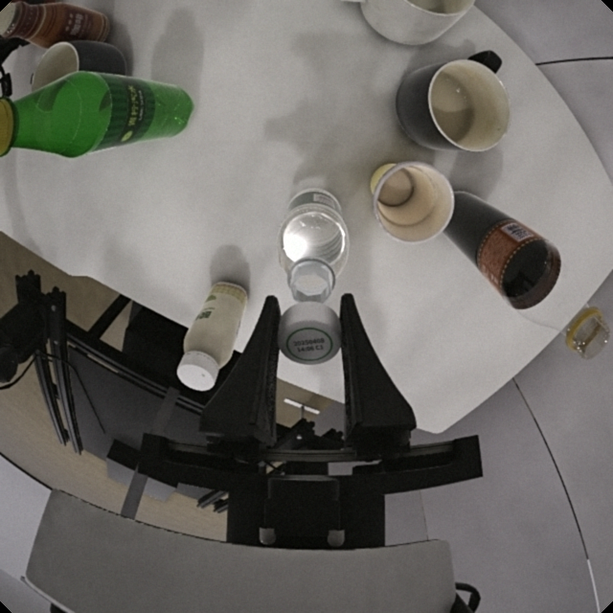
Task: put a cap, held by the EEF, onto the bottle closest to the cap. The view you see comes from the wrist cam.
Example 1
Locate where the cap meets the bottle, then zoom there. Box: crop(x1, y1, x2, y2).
crop(250, 240, 370, 360)
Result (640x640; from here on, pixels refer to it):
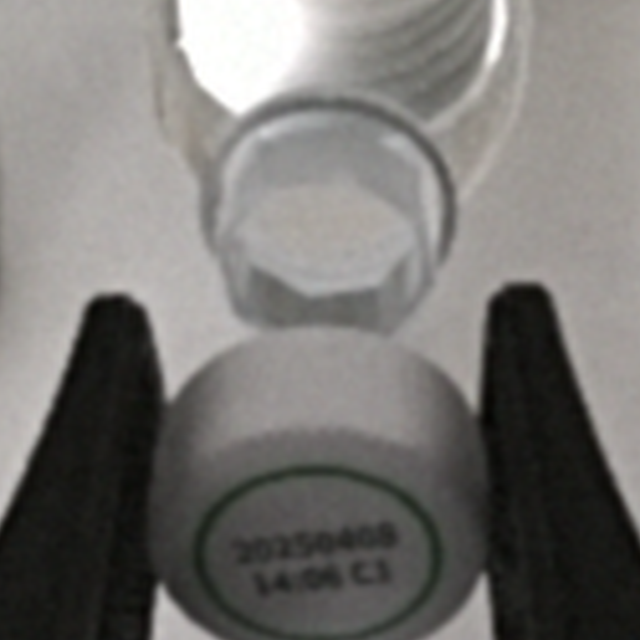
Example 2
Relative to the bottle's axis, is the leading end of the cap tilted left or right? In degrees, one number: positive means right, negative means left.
-0.3
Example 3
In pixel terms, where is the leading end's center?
(320, 455)
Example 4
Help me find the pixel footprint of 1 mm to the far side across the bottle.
7.5
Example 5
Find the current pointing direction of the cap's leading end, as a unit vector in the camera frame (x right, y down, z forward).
[0.03, -0.60, 0.80]
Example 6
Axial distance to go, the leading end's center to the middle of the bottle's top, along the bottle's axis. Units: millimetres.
34.2 mm
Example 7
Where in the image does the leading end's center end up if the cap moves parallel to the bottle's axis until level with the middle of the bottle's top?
(327, 269)
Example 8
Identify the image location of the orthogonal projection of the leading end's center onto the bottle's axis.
(319, 453)
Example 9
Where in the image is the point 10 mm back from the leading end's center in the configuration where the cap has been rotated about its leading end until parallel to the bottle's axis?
(318, 523)
